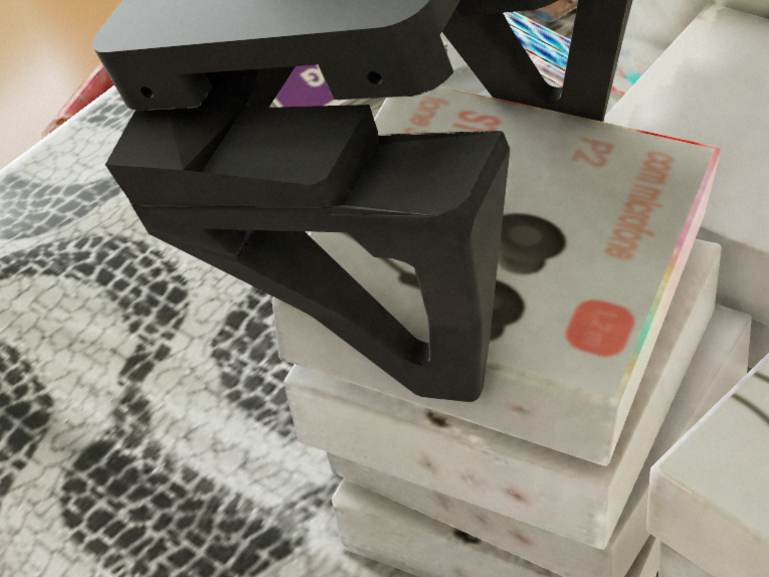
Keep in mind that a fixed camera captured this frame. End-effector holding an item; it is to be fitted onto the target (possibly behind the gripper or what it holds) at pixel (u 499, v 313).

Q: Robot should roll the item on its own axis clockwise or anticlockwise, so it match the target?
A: clockwise

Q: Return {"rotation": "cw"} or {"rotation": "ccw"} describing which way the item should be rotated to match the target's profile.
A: {"rotation": "cw"}

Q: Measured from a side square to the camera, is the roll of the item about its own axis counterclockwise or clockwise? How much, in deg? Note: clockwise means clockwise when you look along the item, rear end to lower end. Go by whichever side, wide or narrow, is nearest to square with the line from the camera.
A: Clockwise, 16°

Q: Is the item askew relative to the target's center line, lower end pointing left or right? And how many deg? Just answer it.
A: Left, 5°

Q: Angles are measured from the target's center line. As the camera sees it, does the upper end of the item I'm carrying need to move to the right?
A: No

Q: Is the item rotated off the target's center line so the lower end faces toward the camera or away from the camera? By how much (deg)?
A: Away, 3°

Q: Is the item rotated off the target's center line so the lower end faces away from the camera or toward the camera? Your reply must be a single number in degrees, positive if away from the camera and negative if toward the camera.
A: 3

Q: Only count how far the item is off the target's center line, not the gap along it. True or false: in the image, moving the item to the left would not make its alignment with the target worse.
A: False
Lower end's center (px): [492, 287]
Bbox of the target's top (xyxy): [282, 176, 720, 485]
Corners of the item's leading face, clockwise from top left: [400, 142], [705, 214], [607, 468], [276, 362]
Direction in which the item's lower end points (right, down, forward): [0.17, 0.60, 0.78]
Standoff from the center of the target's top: 9.1 mm
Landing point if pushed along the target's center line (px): [494, 314]
